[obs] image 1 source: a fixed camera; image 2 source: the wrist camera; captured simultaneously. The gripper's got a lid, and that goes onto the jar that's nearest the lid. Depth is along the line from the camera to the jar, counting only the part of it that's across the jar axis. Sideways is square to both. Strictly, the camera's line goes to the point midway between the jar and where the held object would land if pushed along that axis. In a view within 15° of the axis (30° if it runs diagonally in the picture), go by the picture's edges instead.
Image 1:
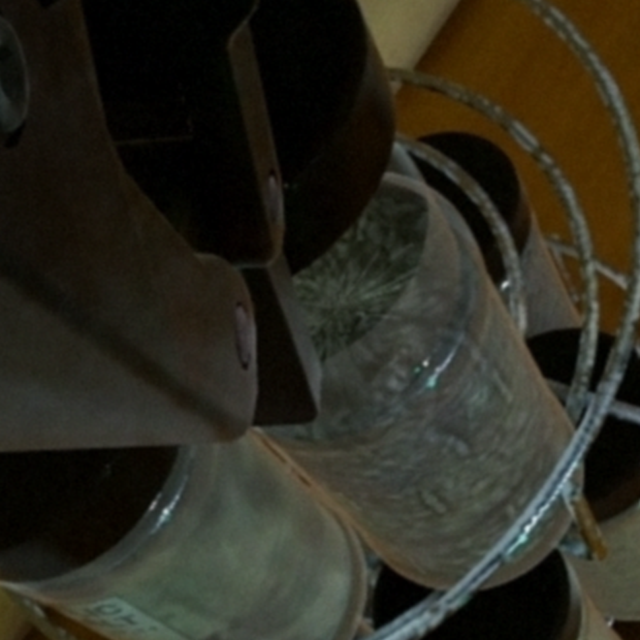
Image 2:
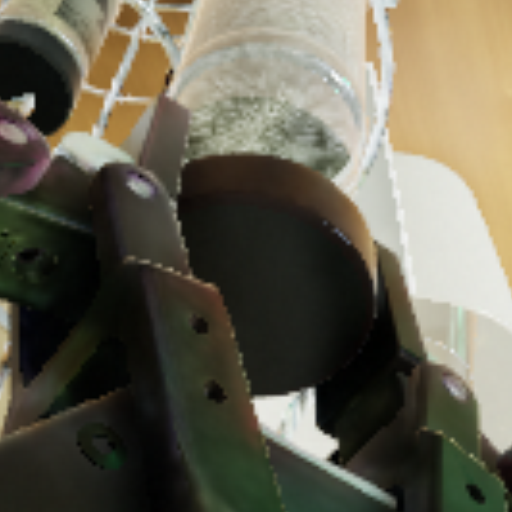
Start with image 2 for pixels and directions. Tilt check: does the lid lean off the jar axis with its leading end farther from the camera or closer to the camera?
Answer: Farther
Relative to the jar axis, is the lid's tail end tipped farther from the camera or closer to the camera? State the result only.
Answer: Closer
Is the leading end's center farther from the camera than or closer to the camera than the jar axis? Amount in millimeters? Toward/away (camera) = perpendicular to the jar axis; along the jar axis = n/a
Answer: 0 mm
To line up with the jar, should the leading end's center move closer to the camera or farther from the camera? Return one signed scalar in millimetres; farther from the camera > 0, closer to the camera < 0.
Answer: 0
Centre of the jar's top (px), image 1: x=328, y=295
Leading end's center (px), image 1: x=217, y=154
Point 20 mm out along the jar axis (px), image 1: x=271, y=221
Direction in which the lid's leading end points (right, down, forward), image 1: [0.31, 0.43, 0.85]
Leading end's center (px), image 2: x=249, y=259
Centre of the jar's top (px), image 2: x=262, y=141
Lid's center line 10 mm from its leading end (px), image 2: x=243, y=295
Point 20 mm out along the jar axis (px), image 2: x=252, y=200
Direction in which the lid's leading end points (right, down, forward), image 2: [0.09, -0.57, 0.82]
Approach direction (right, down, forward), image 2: [0.10, -0.63, 0.77]
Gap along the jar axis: 36 mm
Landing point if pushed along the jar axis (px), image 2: x=266, y=142
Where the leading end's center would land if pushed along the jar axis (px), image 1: x=329, y=301
